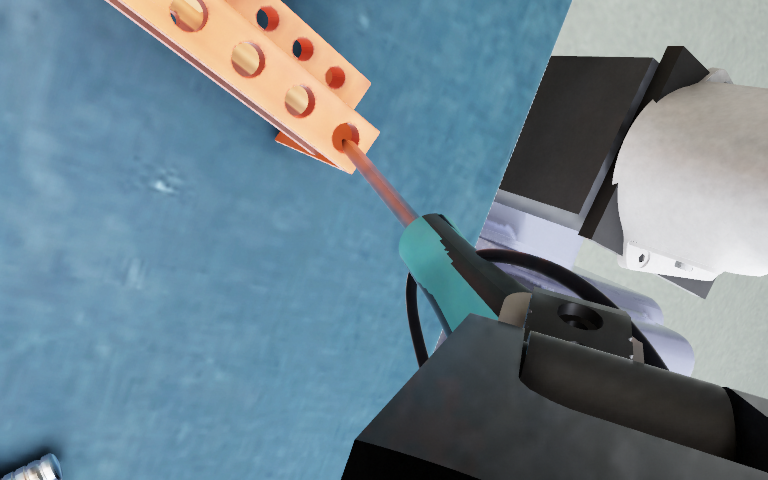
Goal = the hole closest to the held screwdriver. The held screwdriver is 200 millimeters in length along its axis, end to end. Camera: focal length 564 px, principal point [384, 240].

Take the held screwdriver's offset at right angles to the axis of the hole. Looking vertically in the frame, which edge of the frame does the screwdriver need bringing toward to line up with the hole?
The top edge
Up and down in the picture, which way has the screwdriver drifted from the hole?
Down
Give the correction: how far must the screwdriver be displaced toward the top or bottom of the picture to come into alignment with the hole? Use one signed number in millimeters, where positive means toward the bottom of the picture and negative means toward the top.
-1.4 mm
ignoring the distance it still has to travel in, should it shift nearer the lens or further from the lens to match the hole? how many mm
further from the lens, 1.0 mm
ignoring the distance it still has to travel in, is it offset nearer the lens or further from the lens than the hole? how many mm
nearer the lens, 1.0 mm
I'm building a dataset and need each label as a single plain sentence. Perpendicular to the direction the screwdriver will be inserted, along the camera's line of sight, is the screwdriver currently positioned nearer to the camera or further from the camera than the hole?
It is positioned nearer to the camera.
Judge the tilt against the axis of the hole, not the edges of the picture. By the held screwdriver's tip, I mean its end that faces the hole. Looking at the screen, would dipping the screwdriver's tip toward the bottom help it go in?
Yes
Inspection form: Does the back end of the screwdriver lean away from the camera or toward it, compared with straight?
The back end leans 6.4° toward the camera.
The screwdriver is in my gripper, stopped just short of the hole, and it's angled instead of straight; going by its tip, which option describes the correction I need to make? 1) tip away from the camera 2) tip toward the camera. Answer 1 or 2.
2
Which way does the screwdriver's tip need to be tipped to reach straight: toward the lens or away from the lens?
Toward the lens, by 6.4°.
